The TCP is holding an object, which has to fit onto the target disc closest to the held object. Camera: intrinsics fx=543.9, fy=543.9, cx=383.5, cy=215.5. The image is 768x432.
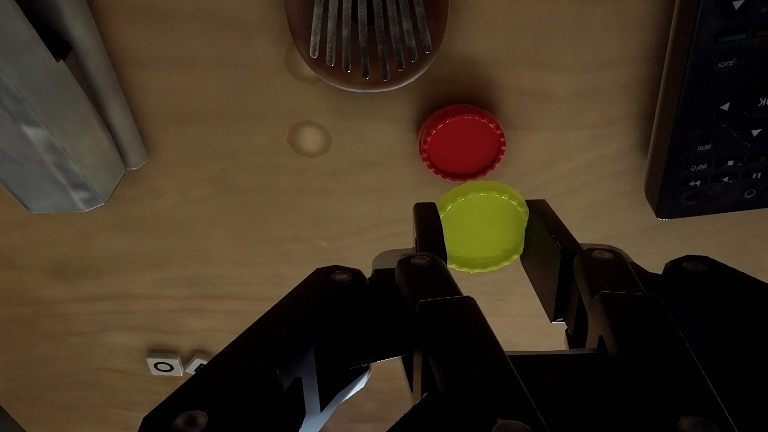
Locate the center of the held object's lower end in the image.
(478, 222)

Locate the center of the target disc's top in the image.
(463, 149)

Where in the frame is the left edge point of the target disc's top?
(422, 157)

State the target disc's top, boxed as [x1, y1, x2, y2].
[422, 113, 506, 182]

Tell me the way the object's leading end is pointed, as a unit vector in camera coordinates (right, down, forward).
[-0.01, -0.58, 0.82]

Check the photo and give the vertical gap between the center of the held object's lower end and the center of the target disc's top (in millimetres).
44.7 mm

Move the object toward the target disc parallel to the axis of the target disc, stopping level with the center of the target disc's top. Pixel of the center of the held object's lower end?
(464, 141)

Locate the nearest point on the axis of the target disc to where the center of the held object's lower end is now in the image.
(477, 230)

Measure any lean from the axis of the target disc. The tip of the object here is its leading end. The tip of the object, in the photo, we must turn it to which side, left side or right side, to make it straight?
right

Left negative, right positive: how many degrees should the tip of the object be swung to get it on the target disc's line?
2°

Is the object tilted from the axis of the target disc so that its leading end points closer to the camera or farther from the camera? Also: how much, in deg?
Farther, 6°

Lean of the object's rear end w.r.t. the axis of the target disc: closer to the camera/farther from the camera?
Closer

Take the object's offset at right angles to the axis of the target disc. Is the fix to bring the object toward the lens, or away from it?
Away from the lens, 3.7 mm.

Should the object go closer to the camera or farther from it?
Farther
